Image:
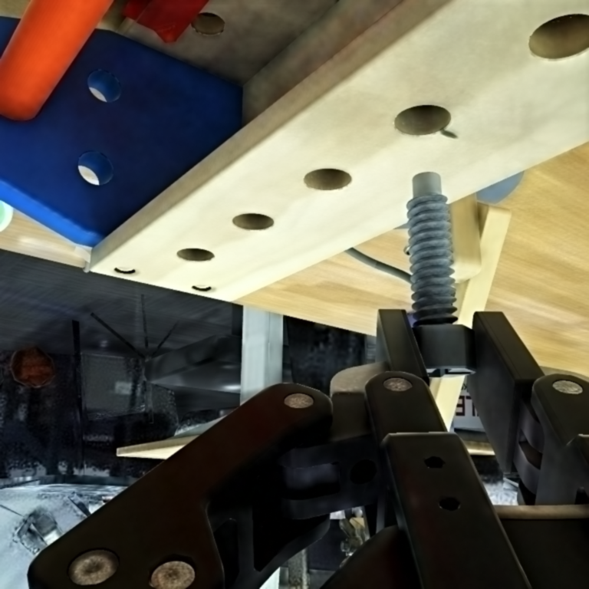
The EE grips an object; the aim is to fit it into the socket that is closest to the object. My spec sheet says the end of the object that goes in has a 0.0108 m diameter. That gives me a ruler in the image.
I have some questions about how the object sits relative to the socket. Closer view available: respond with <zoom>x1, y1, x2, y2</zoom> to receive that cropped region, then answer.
<zoom>249, 50, 589, 390</zoom>
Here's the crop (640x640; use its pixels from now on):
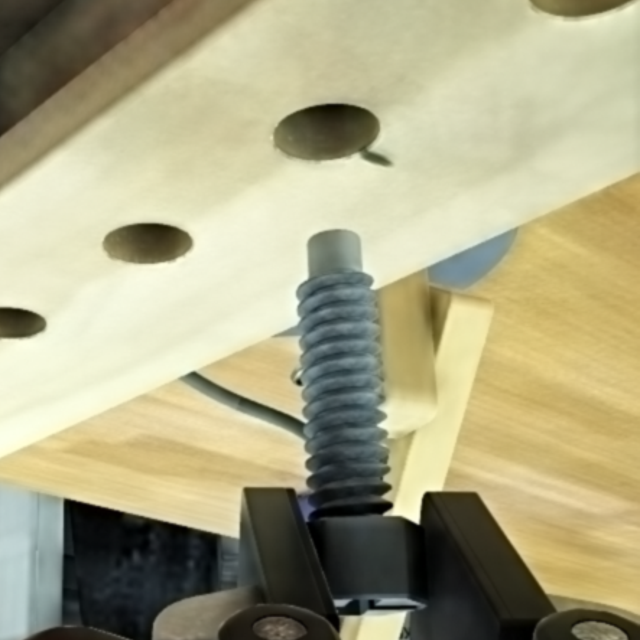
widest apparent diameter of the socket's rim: 107 px
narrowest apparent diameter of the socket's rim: 57 px
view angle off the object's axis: 66°
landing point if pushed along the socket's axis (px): [328, 157]
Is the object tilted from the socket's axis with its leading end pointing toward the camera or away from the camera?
toward
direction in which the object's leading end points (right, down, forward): [-0.01, -0.97, 0.25]
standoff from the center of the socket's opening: 12.8 mm
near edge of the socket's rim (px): [324, 105]
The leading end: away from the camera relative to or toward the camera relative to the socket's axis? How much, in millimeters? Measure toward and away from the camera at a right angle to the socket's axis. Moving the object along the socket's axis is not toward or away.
away, 5.9 mm
